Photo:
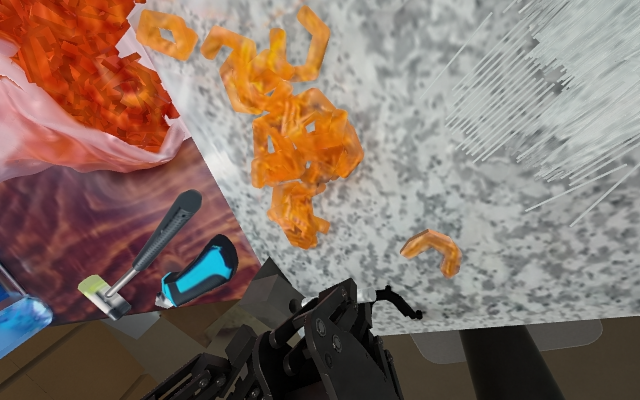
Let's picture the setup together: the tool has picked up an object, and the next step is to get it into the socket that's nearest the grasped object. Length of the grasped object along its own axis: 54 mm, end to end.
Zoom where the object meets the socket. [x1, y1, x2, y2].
[240, 260, 340, 360]
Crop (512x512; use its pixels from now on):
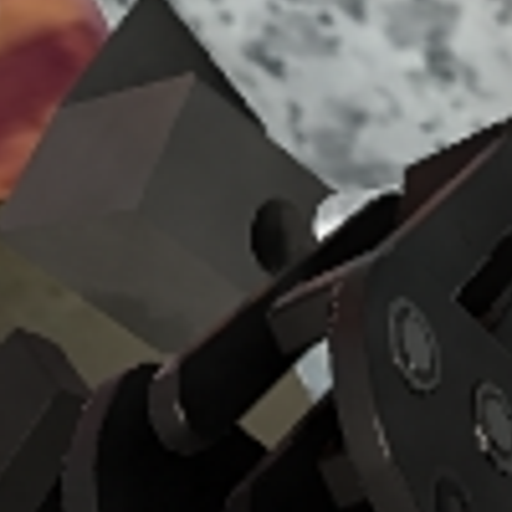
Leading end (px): (335, 227)
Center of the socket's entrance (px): (278, 236)
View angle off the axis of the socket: 42 deg
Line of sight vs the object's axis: 46 deg
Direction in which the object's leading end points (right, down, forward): [-0.75, 0.34, 0.57]
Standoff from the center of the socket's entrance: 5.1 mm
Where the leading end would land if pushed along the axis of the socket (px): (309, 230)

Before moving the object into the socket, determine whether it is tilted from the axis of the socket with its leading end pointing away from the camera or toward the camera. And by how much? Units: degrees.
Hard to tell from this view: somewhere between 11 deg toward and 20 deg away. A closer look or another angle would help.

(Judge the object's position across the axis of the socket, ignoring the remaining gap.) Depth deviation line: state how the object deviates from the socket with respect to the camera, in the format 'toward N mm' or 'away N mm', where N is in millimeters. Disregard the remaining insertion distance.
away 5.9 mm

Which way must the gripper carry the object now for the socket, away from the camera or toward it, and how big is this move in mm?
Toward the camera, 5.9 mm.

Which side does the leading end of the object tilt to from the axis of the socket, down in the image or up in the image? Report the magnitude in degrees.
Unclear from this view: probably between 22 deg up and 9 deg down. A closer look or another angle would help.
